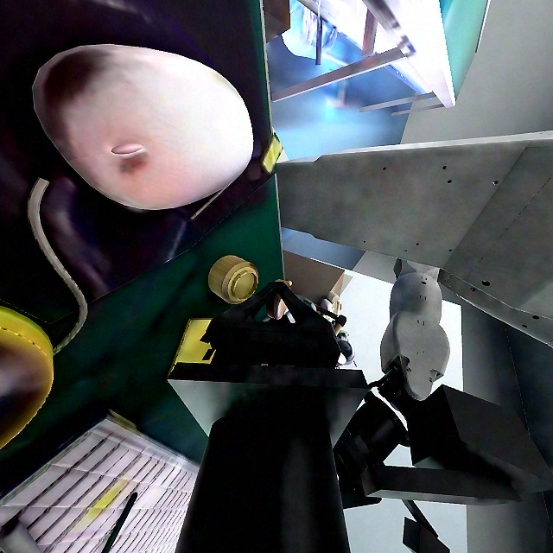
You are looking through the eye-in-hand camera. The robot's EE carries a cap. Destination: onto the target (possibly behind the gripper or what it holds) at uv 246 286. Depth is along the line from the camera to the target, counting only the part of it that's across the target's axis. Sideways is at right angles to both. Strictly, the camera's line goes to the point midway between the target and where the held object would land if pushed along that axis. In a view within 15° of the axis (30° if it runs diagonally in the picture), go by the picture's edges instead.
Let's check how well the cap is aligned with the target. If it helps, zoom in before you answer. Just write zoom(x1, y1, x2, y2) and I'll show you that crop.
zoom(210, 230, 310, 330)
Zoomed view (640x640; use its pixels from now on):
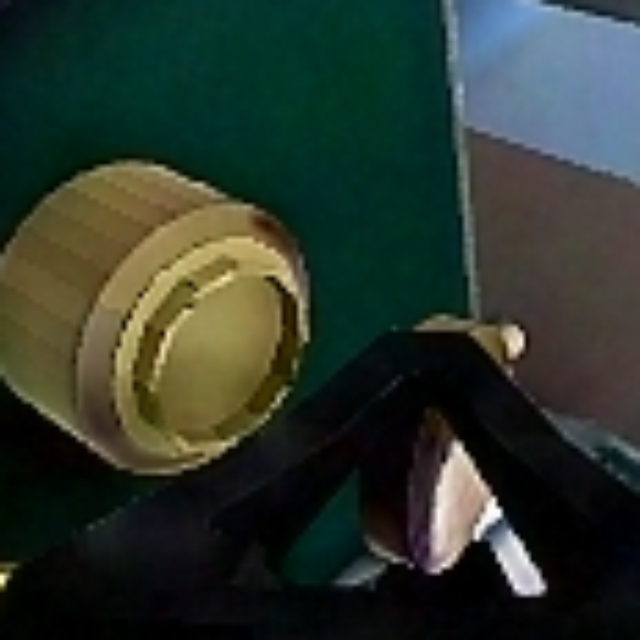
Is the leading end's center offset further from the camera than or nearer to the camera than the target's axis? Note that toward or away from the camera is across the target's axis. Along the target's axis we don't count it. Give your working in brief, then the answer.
Leading end at [419, 435], target at [234, 361]
Gap along the axis ≈ 30.7 mm
Pushed straight on, it lands at [289, 364]
Its miss has a component of 49.2 px further from the camera
Scale that way ≈ 3.66 px/mm
Offset = 49.2 / 3.66 = 13.4 mm
So: Further
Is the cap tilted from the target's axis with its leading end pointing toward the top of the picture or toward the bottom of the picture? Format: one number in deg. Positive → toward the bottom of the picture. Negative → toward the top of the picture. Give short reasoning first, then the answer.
Leading end at [419, 435]
10 mm back along its center line: [474, 451]
If it were straight, that would be at [467, 462]
The difference has a component of 13.7 px toward the top of the picture
At about 6.33 px/mm, that's 13.7 / 6.33 = 2.2 mm
Its rear end leans asin(2.2 / 10) = 13° that way, so its leading end points toward the bottom of the picture
So: 13
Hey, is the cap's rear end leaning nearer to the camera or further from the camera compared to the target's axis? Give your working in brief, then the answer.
If it were straight, the cap would be seen about 60° from end-on
It's seen about 67° from end-on
Its rear end leans 67 - 60 = 7° further from the camera, so its leading end points nearer to the camera
So: Further
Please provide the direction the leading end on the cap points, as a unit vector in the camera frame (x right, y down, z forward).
[-0.89, -0.18, 0.42]
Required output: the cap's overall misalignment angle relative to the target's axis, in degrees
14°
